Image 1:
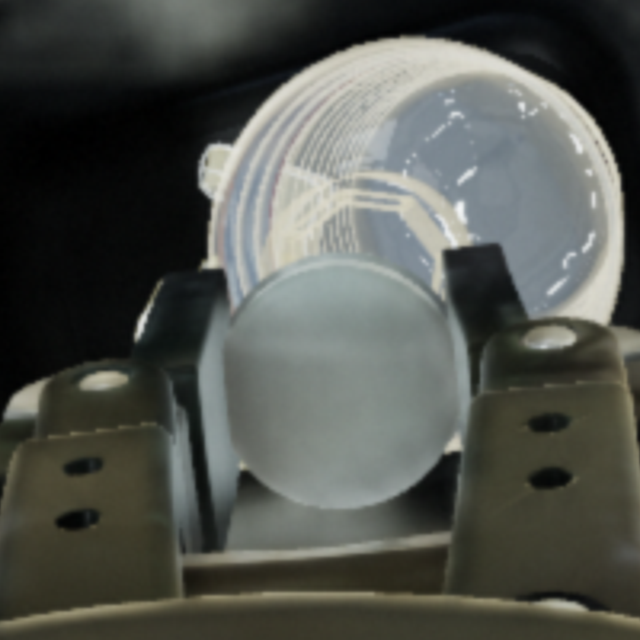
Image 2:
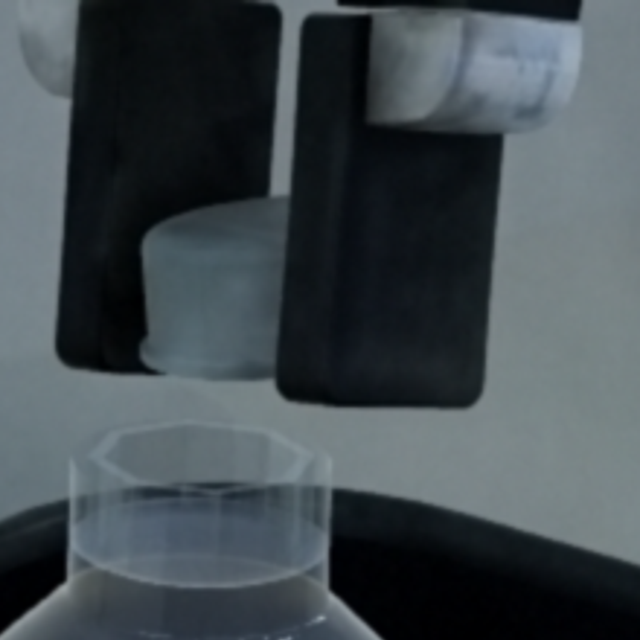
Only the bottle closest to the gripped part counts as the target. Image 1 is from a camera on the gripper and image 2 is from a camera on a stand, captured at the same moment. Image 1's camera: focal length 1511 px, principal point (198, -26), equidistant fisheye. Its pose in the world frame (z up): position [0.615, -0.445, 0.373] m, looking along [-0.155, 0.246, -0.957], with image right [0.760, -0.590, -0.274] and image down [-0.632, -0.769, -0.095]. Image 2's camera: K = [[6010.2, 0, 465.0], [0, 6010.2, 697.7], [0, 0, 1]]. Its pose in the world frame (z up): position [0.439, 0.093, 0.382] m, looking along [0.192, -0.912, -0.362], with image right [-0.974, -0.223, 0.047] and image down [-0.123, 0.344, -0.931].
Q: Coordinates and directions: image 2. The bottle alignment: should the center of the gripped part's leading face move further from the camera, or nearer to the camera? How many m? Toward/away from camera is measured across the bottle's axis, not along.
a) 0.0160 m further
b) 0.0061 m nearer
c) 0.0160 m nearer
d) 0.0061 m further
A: b
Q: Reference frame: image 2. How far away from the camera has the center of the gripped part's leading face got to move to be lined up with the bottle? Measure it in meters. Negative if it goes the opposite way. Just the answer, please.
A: -0.0061
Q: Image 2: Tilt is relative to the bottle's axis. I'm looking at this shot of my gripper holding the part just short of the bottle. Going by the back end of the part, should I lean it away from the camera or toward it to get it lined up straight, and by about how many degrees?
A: Toward the camera, 5°
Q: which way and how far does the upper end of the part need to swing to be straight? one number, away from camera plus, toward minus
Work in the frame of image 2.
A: -5°
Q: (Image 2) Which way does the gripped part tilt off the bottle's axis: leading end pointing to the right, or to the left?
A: Right
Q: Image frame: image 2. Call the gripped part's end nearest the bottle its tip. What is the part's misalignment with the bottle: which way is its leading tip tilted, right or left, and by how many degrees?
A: Right, 8 degrees
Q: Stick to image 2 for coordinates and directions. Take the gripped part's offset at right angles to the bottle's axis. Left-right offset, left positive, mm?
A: -8.3 mm
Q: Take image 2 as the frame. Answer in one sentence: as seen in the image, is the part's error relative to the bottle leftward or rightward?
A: Its error is rightward.
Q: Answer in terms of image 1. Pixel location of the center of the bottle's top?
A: (359, 280)
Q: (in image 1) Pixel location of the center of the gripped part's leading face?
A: (342, 376)
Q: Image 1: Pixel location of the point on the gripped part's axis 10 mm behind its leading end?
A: (339, 387)
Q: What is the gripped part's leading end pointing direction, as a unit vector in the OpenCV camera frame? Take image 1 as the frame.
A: [0.12, 0.15, 0.98]
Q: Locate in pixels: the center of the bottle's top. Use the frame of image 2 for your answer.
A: (201, 456)
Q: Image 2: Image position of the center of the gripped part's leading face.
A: (290, 344)
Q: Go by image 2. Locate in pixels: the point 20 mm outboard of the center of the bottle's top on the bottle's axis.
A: (208, 258)
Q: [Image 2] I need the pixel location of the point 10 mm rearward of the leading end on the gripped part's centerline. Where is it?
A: (280, 244)
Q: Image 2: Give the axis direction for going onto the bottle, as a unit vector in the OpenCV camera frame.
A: [-0.05, 0.93, 0.36]
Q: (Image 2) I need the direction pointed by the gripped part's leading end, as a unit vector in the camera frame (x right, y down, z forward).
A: [0.09, 0.96, 0.28]
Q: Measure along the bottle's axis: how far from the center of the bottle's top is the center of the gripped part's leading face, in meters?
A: 0.0097 m
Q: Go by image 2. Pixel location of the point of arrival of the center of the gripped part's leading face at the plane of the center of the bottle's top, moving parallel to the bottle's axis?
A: (287, 438)
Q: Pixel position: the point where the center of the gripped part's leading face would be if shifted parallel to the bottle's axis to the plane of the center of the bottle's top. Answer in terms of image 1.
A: (356, 363)
